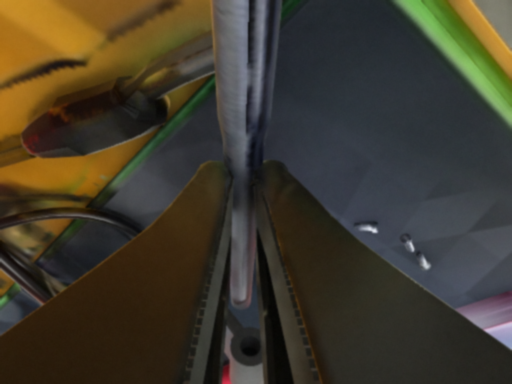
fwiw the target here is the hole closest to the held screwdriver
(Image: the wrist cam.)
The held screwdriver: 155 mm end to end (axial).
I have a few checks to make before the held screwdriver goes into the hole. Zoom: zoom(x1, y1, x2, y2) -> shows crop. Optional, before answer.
zoom(150, 214, 320, 384)
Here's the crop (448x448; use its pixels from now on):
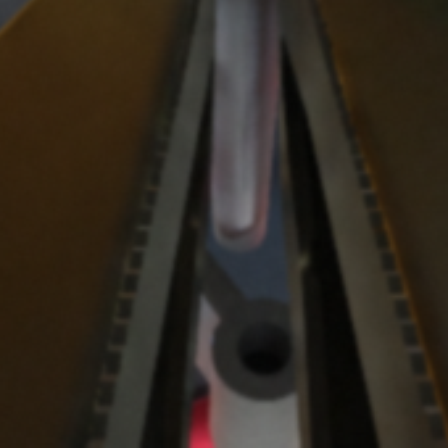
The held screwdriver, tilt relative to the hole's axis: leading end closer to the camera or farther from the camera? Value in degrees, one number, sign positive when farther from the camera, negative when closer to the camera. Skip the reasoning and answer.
12
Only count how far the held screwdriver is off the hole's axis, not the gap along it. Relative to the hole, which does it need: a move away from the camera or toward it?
toward
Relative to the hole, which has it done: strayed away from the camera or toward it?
away
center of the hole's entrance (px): (264, 348)
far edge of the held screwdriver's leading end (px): (241, 201)
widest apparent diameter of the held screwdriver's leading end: 53 px
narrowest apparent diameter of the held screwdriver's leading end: 51 px
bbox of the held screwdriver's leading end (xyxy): [213, 201, 265, 253]
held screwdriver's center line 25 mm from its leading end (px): (240, 168)
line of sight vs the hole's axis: 23°
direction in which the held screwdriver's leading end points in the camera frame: [-0.03, 0.48, 0.87]
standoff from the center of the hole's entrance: 21.4 mm
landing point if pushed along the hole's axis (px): (236, 296)
